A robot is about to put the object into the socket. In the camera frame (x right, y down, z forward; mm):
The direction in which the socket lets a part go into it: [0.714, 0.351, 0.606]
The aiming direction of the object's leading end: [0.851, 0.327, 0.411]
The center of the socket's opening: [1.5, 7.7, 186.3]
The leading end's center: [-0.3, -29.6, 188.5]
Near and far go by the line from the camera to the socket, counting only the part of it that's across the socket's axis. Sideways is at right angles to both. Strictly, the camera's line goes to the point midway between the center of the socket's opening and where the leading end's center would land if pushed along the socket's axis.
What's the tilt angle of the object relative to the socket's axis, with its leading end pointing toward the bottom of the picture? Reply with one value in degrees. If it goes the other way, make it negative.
-6
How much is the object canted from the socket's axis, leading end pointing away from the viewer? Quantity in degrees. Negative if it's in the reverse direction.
-13
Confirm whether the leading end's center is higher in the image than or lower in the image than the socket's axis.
Higher
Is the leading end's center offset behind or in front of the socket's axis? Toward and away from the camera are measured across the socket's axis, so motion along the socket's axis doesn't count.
Behind
